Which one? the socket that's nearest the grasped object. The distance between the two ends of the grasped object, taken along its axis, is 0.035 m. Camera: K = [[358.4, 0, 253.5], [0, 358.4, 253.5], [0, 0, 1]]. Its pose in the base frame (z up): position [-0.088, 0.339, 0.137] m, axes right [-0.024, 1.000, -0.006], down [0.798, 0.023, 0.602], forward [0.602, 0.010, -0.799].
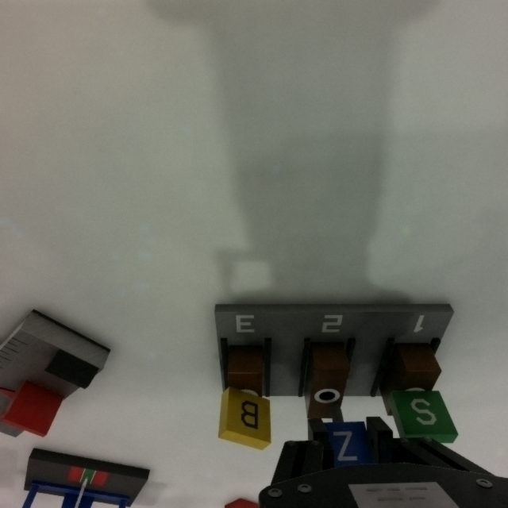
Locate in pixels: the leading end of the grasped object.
(334, 405)
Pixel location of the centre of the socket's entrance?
(327, 396)
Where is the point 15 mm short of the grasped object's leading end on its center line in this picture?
(340, 433)
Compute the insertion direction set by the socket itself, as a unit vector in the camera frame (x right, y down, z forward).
[0.01, -0.60, 0.80]
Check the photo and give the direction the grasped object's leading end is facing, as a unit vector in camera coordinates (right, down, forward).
[-0.02, -0.66, 0.75]
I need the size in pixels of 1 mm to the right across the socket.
1.8
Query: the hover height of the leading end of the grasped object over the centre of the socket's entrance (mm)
0.9
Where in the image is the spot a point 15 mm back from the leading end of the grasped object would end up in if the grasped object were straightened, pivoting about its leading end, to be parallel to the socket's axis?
(339, 432)
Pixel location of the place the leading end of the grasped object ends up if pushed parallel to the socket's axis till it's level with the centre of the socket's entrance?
(334, 404)
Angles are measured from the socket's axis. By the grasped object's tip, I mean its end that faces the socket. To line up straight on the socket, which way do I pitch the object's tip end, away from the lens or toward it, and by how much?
Away from the lens, 5°
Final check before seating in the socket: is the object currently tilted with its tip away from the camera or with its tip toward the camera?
It is tilted with its tip 5° toward the camera.
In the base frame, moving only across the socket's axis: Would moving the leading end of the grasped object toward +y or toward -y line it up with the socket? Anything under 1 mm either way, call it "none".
-y
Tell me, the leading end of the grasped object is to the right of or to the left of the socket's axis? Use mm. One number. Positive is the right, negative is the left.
3.3
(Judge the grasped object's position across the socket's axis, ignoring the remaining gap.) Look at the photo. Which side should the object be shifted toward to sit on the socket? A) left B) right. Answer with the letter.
A
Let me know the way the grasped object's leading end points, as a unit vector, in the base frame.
[-0.08, -0.03, -1.00]
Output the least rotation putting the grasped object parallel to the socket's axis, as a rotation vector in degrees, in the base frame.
[2, -5, 0]
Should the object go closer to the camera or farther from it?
Closer
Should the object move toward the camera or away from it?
toward
